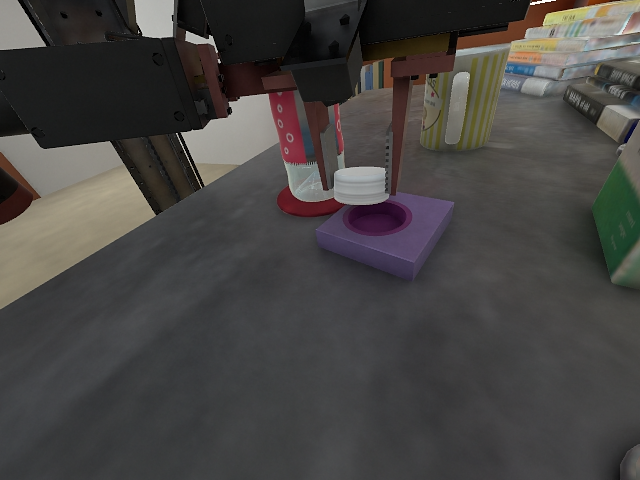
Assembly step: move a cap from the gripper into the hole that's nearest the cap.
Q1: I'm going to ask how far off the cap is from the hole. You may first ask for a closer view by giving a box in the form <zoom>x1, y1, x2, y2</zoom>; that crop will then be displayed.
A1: <zoom>280, 130, 440, 290</zoom>
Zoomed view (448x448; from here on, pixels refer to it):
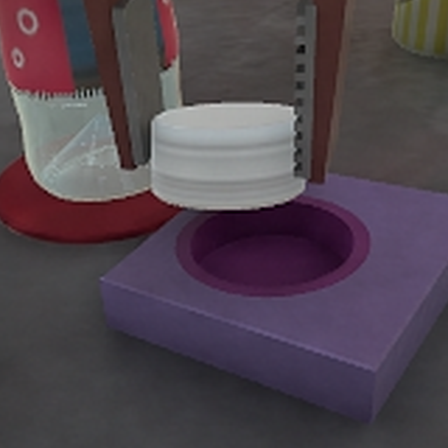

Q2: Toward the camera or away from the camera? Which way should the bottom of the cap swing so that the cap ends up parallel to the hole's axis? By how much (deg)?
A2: 12 deg away

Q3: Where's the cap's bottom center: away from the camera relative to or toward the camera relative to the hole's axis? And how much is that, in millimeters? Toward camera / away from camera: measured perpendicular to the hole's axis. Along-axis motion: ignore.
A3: 7.5 mm away

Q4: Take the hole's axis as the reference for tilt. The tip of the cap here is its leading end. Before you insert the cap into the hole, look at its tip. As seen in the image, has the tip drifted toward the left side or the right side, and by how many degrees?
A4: The left side, 3 degrees

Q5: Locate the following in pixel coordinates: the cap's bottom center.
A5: (227, 188)

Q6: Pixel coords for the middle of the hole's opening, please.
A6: (270, 240)

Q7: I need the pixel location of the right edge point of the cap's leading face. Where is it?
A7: (305, 187)

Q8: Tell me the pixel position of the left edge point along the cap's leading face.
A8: (152, 189)

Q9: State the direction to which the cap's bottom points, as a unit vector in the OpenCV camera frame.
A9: [0.06, 0.91, 0.42]

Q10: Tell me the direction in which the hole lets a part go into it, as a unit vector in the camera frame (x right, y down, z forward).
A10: [0.14, 0.79, 0.59]

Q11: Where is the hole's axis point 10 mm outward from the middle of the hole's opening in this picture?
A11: (269, 207)

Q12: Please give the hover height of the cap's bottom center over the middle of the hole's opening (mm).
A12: 12.1

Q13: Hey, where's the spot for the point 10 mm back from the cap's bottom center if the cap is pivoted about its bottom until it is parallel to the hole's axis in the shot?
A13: (225, 153)

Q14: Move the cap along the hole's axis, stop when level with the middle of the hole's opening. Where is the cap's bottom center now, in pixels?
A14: (229, 227)
